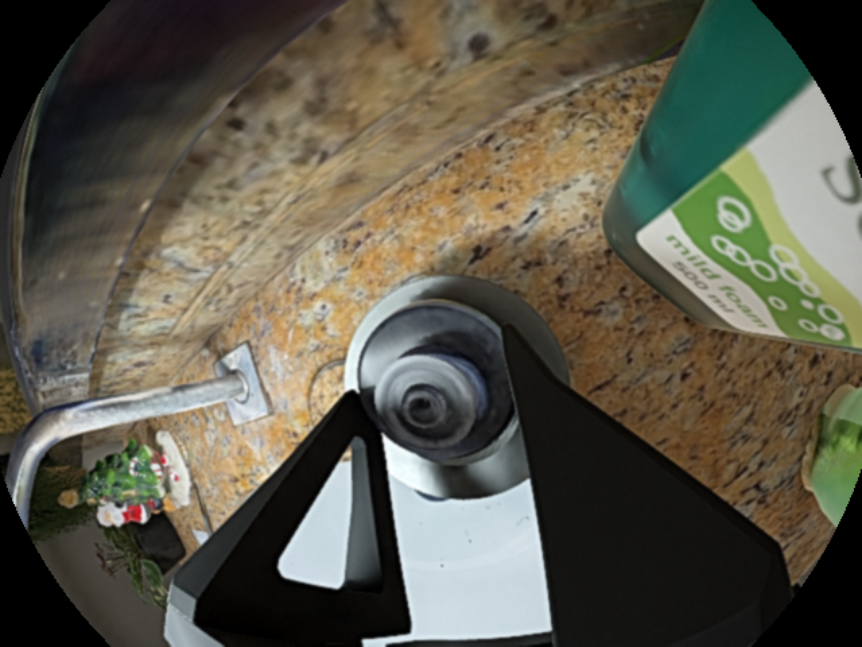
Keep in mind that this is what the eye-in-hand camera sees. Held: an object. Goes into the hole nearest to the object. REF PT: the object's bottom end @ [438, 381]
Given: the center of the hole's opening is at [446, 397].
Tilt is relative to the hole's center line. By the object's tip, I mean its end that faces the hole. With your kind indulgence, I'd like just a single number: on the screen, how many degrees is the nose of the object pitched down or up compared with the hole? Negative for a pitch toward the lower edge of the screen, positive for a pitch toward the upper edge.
+8°
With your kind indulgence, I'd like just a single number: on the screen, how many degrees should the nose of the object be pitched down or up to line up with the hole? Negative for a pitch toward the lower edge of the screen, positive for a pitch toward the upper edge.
-8°
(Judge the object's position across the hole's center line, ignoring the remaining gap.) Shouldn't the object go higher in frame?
No
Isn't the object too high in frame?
Yes
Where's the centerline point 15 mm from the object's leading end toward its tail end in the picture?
[425, 402]
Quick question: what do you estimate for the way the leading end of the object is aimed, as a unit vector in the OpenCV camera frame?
[0.24, -0.19, 0.95]
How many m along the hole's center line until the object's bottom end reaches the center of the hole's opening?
0.0079 m
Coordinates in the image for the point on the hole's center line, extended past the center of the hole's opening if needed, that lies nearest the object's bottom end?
[439, 404]
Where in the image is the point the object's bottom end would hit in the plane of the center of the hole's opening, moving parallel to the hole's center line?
[445, 376]
